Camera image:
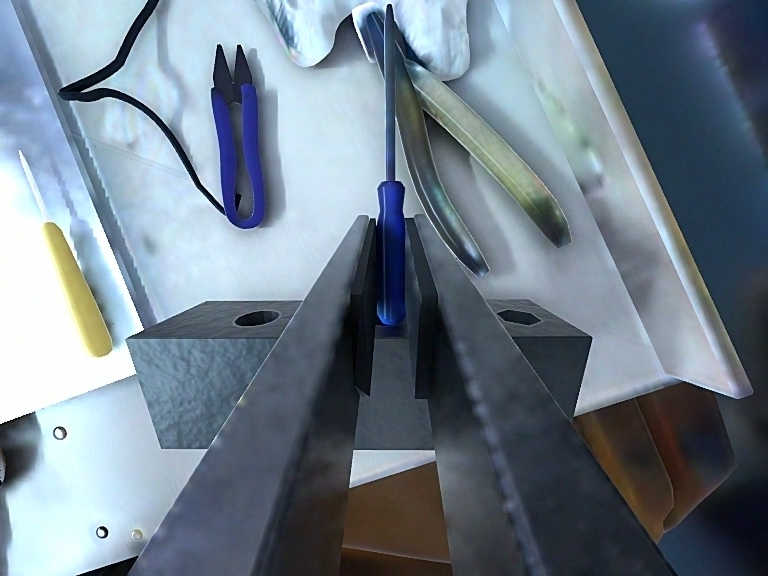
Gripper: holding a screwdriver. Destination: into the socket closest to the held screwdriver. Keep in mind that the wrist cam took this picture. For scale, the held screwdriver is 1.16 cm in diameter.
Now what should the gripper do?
Shift the screwdriver 2 mm left and 5 mm to the far side. Then push it straight in.
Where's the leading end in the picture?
(392, 320)
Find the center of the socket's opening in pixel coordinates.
(386, 317)
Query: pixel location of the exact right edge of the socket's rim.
(407, 317)
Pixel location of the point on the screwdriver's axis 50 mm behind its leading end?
(391, 182)
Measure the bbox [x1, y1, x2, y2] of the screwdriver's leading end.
[379, 316, 404, 326]
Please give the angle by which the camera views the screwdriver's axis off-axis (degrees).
65.8 deg
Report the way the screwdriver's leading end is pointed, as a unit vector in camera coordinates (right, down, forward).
[0.01, 0.96, 0.29]
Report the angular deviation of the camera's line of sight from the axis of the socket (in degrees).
67.2 deg
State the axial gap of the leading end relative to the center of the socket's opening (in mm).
1 mm
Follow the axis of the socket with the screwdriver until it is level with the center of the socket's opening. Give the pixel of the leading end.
(392, 322)
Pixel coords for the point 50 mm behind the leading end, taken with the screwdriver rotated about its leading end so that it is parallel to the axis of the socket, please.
(391, 182)
